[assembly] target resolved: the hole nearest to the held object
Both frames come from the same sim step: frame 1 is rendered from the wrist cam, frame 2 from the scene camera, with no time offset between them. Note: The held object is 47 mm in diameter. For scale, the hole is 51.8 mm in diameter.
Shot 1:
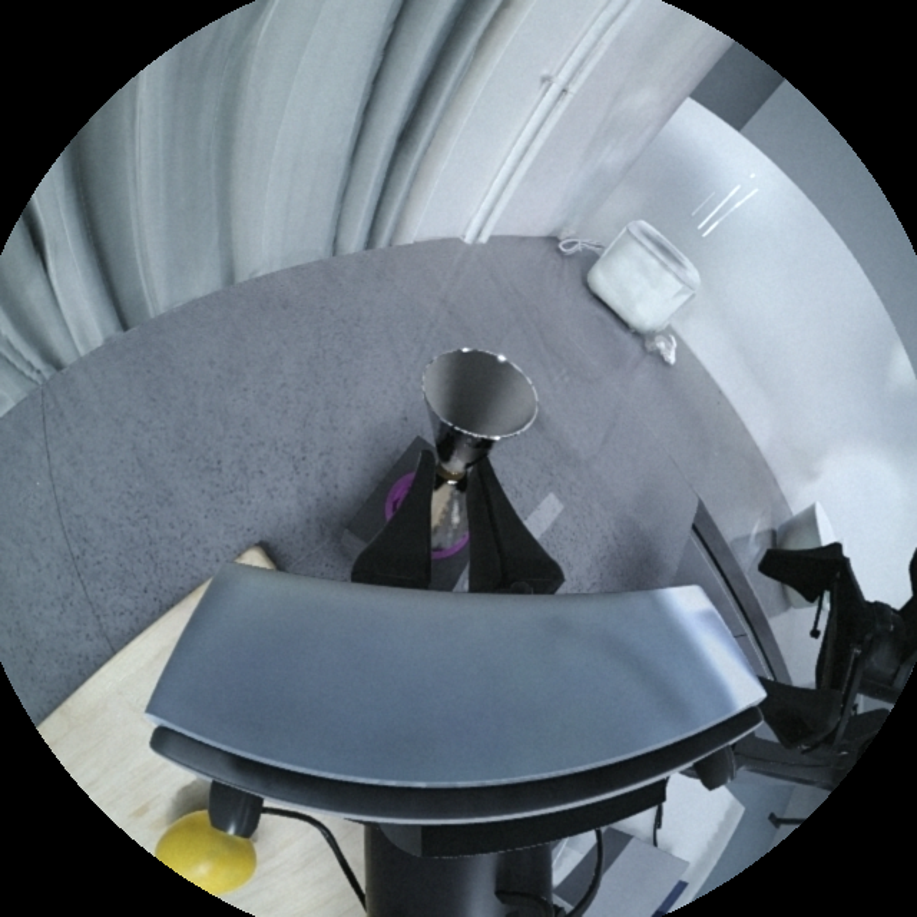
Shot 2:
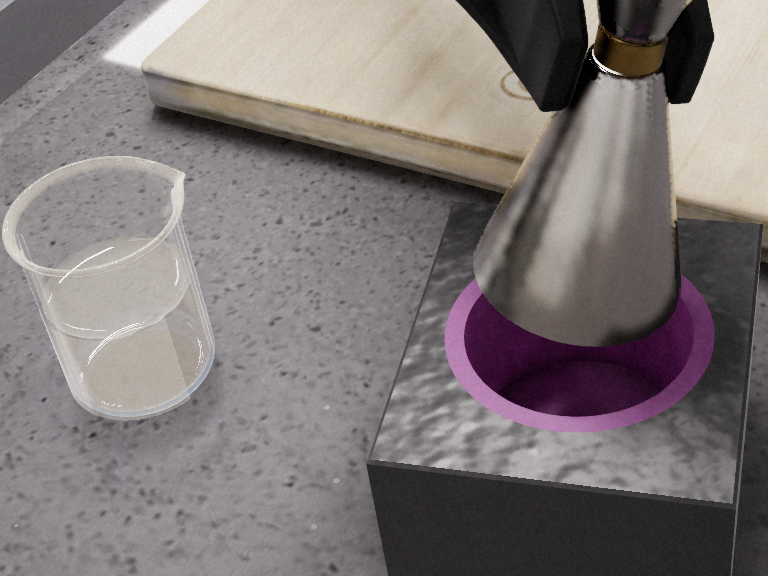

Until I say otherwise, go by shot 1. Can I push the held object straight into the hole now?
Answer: No. Tilt the held object's rear end 11 degrees right and 3 degrees toward the bottom of the picture, pivoting on its leading end. Move the held object 2.2 mm right and 5.4 mm toward the top of the picture. Then push it straight in.
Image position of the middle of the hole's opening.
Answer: (430, 513)
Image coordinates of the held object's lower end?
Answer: (433, 514)
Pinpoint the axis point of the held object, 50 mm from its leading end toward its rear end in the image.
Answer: (448, 476)
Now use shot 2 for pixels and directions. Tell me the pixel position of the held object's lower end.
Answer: (576, 272)
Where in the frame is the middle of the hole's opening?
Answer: (577, 331)
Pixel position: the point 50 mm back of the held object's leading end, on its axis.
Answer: (619, 89)
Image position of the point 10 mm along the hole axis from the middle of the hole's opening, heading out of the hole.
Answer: (576, 299)
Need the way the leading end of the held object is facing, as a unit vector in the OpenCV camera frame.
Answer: [-0.08, 0.72, 0.69]
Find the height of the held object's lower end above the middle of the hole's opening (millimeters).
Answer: 13.0 mm
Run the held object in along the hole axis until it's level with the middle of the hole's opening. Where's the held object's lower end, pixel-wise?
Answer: (578, 313)
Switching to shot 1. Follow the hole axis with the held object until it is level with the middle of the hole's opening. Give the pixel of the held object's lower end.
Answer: (427, 520)
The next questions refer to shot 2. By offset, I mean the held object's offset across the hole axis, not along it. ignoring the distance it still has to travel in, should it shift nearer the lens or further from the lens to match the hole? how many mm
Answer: nearer the lens, 5.8 mm
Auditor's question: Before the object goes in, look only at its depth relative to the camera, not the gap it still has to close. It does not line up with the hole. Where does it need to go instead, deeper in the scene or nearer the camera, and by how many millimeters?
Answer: Nearer the camera, 5.8 mm
